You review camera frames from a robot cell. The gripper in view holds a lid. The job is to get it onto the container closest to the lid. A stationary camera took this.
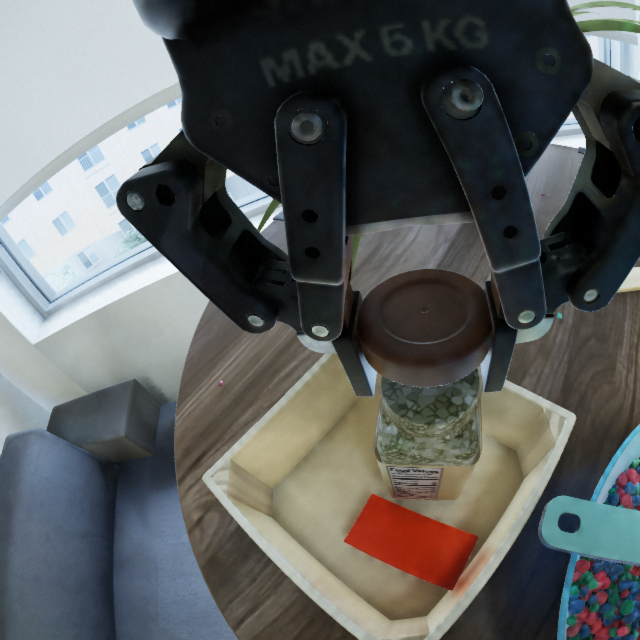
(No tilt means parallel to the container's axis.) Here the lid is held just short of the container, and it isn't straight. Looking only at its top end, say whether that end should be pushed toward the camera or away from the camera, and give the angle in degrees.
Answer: Toward the camera, 3.6°
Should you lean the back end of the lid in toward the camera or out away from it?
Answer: toward
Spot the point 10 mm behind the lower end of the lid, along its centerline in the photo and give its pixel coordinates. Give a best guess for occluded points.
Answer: [424, 311]
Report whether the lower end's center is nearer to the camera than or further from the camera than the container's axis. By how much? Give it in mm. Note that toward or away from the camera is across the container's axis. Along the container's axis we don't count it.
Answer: 12.3 mm further
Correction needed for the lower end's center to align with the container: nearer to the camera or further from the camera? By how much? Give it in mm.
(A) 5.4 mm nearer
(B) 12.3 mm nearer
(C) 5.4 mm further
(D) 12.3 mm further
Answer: B
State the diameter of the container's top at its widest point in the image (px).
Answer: 108
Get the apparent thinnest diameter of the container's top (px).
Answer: 91
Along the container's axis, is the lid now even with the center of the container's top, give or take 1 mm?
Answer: No
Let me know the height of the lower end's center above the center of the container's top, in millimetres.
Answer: 8.4
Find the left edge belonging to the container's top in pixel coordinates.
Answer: [376, 378]
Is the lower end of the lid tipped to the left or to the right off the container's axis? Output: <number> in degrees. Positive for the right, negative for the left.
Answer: +0.4
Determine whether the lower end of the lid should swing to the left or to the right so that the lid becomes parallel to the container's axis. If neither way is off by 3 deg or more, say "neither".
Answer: neither
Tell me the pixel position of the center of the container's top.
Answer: [430, 377]
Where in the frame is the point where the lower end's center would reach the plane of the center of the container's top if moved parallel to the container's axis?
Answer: [426, 348]
